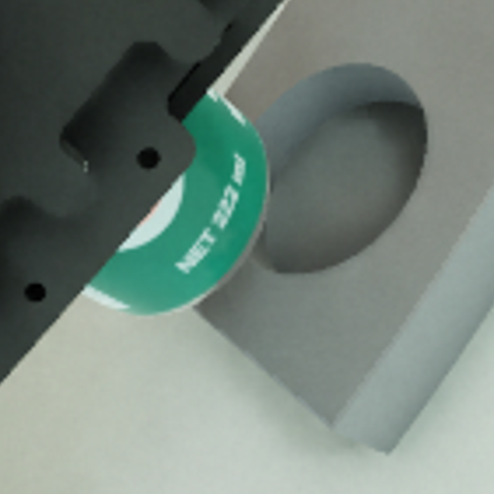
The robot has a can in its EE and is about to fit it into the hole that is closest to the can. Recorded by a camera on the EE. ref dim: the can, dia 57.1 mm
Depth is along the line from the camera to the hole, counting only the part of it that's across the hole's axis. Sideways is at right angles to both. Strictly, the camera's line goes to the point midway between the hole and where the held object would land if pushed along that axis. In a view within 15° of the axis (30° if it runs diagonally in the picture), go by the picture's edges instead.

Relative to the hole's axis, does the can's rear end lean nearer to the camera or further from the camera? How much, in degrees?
nearer, 0.6°

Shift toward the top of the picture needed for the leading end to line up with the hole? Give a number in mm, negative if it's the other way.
31

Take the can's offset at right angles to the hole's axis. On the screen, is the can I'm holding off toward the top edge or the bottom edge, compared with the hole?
bottom

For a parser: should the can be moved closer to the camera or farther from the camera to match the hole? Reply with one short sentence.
It should be moved closer to the camera.

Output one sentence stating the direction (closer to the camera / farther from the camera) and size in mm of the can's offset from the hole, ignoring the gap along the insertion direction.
The can is 7 mm farther from the camera.
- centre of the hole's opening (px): (319, 163)
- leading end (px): (190, 219)
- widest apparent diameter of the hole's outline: 237 px
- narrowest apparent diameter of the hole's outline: 169 px
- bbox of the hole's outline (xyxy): [225, 63, 427, 274]
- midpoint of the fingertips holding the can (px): (2, 85)
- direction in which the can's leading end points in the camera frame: [0.69, 0.47, 0.56]
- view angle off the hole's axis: 44.6°
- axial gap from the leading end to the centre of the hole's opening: 17 mm
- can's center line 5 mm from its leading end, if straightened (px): (177, 211)
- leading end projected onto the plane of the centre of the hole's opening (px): (230, 247)
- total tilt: 0.8°
